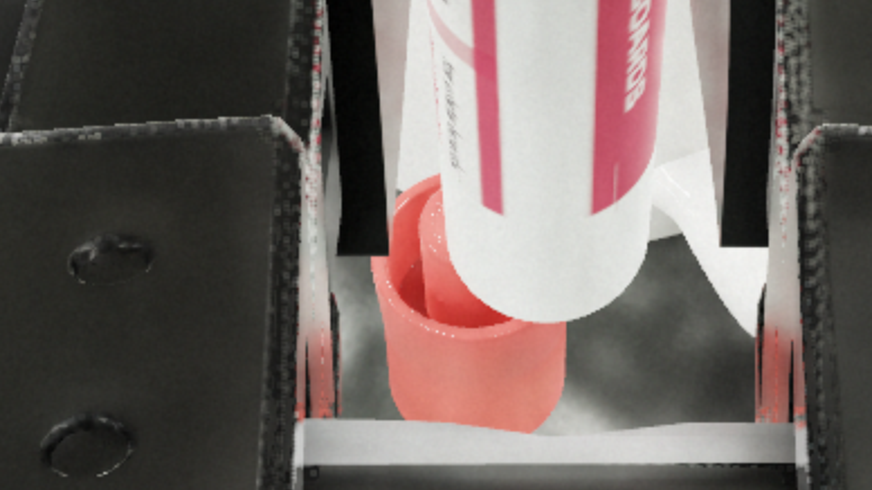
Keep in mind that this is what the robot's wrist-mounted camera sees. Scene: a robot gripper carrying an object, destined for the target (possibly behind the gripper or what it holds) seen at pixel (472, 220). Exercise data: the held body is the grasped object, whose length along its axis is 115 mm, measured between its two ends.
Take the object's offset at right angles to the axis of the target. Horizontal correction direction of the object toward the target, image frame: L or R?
L

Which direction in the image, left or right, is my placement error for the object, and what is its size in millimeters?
Right, 6.5 mm

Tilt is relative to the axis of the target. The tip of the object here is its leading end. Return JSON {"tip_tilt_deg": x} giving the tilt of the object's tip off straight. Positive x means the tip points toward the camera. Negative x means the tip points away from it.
{"tip_tilt_deg": -7}

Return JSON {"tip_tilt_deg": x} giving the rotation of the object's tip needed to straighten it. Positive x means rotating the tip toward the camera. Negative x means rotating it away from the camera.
{"tip_tilt_deg": 7}

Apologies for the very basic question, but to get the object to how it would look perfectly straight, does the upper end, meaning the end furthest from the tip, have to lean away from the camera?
Yes

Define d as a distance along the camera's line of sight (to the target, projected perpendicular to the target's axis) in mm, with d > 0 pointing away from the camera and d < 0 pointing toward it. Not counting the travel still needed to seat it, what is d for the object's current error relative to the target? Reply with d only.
-9.4
